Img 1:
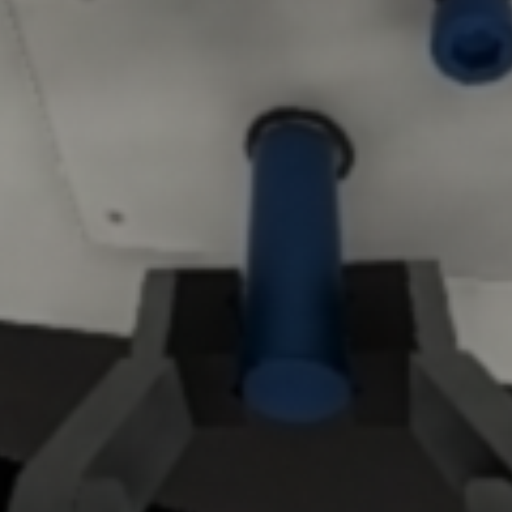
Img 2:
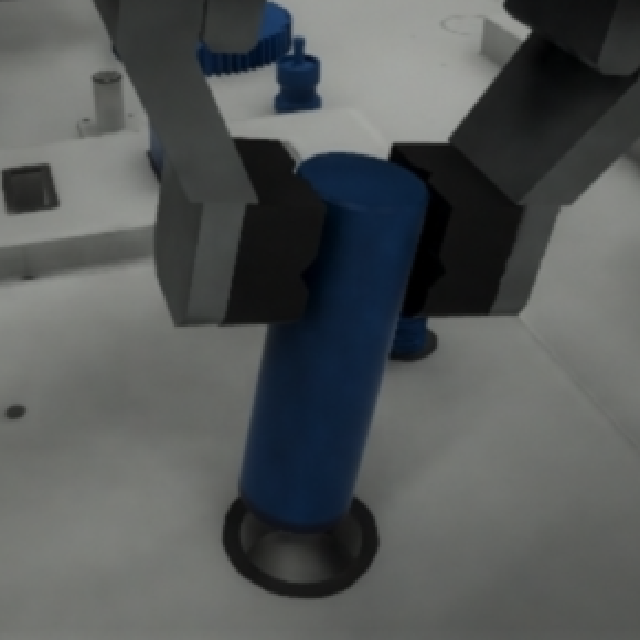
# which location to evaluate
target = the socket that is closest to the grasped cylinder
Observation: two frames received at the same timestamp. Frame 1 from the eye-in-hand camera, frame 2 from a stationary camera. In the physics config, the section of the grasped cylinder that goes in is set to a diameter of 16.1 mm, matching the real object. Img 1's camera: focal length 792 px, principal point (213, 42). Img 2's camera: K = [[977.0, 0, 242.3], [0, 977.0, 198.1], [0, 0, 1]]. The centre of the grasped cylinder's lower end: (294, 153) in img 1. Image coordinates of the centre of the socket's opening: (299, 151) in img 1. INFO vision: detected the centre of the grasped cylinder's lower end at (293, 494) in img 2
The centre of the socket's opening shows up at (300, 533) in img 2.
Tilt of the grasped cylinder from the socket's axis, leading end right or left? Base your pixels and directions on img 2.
left
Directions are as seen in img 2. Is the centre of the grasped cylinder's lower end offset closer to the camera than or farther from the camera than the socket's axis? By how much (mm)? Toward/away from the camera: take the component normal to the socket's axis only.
3.0 mm farther
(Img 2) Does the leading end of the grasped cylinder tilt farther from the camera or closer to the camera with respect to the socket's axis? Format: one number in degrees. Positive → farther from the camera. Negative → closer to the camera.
-3
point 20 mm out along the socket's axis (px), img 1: (282, 225)
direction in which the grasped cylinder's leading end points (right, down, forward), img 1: [0.08, -0.55, 0.83]
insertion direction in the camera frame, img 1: [0.24, -0.55, 0.80]
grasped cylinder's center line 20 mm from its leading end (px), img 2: (318, 379)
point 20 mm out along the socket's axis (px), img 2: (303, 423)
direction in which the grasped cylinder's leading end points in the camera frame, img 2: [-0.14, 0.89, 0.43]
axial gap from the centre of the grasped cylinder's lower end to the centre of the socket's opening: 4.3 mm
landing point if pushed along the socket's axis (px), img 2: (293, 516)
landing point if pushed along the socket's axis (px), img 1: (297, 139)
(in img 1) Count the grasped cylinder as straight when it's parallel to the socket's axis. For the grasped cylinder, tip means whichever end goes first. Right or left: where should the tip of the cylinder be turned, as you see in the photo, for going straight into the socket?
right
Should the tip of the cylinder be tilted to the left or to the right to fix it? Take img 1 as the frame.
The tip should be tilted to the right.
